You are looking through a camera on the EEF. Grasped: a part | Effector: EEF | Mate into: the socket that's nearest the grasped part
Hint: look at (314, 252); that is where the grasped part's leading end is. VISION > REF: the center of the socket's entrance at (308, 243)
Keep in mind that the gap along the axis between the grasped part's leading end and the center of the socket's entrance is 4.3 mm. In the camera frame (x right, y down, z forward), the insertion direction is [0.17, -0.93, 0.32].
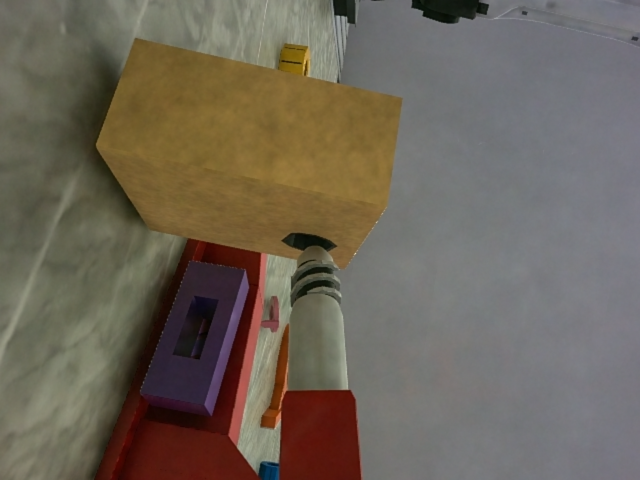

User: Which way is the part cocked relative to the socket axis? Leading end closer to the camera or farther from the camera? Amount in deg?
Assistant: 28° farther

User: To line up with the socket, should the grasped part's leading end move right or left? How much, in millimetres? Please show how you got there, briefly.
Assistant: Leading end at (314, 252), socket at (308, 243)
Gap along the axis ≈ 4.3 mm
Pushed straight in, it lands at (317, 239)
Its miss has a component of 7.5 px right
Scale that way ≈ 3.21 px/mm
Offset = 7.5 / 3.21 = 2.3 mm
So: 2.3 mm left

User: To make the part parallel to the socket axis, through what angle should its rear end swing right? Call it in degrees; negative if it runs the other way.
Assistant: -8

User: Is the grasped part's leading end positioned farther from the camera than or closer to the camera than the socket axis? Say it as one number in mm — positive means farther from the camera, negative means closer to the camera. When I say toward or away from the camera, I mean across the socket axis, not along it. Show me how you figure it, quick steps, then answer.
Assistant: Leading end at (314, 252), socket at (308, 243)
Gap along the axis ≈ 4.3 mm
Pushed straight in, it lands at (317, 239)
Its miss has a component of 5.1 px closer to the camera
Scale that way ≈ 1.01 px/mm
Offset = 5.1 / 1.01 = 5.0 mm
So: -5.0

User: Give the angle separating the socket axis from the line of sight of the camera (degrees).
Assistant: 72

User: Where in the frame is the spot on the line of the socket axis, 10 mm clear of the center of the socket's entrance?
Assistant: (303, 273)

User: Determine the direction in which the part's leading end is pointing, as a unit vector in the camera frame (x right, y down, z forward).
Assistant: [-0.02, -0.69, 0.72]

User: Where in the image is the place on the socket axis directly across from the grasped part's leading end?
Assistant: (306, 256)

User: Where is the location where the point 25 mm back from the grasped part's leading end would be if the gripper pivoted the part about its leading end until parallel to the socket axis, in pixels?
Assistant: (299, 334)
